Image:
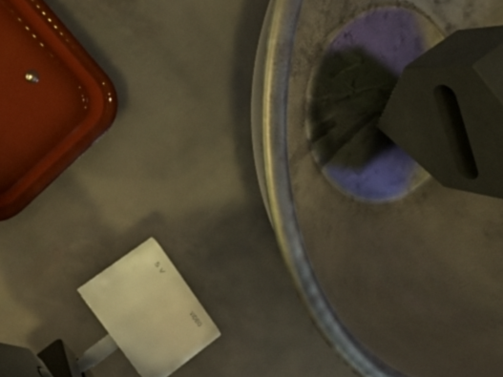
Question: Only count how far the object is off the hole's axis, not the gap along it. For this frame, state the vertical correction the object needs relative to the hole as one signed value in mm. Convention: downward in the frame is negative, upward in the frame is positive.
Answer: -12.8 mm
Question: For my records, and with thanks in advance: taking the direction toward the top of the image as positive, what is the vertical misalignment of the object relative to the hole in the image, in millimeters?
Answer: +12.8 mm
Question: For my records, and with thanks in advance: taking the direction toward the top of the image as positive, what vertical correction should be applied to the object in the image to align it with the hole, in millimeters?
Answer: -12.8 mm
